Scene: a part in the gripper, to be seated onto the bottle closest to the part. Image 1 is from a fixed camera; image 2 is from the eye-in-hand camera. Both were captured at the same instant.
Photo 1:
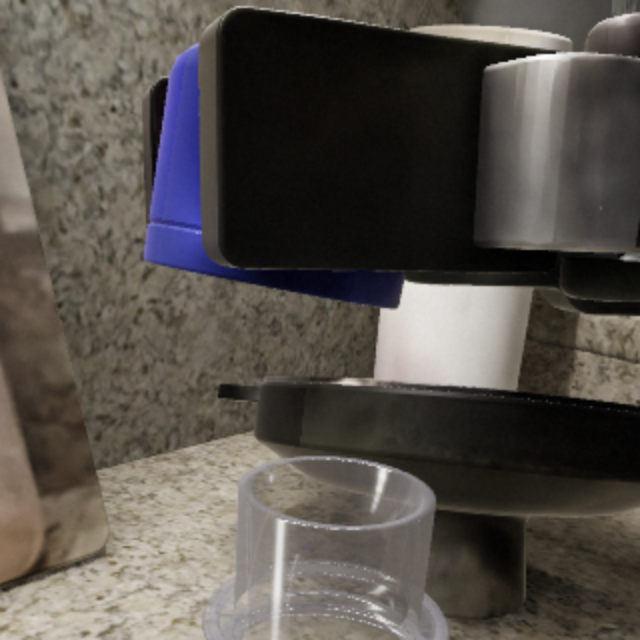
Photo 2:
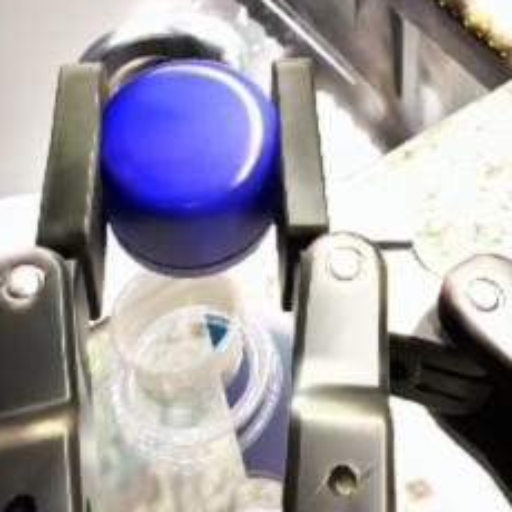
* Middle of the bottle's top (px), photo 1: (337, 490)
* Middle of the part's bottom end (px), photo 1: (272, 285)
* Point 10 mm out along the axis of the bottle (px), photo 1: (343, 415)
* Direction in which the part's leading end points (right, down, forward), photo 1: [-0.18, 0.95, 0.26]
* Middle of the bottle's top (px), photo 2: (176, 313)
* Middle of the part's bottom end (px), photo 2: (194, 197)
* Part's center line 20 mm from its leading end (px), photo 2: (188, 137)
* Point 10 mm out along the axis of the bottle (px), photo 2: (167, 284)
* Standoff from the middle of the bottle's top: 24.3 mm
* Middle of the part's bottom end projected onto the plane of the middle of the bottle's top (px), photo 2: (212, 273)
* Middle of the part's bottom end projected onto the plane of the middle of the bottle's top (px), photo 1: (264, 474)
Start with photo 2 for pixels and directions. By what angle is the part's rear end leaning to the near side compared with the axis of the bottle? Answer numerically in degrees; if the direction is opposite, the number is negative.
10
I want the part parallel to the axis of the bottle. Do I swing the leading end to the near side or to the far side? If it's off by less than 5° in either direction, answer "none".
Near side
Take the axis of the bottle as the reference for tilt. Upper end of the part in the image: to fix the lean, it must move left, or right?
left
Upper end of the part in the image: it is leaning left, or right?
right
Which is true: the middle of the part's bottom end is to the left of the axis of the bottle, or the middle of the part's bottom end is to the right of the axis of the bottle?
Right
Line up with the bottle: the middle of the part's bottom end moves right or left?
Left
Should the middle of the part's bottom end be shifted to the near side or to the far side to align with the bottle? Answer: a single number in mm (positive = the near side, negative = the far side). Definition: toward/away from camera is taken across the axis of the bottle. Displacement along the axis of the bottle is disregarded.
5.8
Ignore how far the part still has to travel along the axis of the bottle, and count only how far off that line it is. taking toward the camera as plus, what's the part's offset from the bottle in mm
-5.8 mm
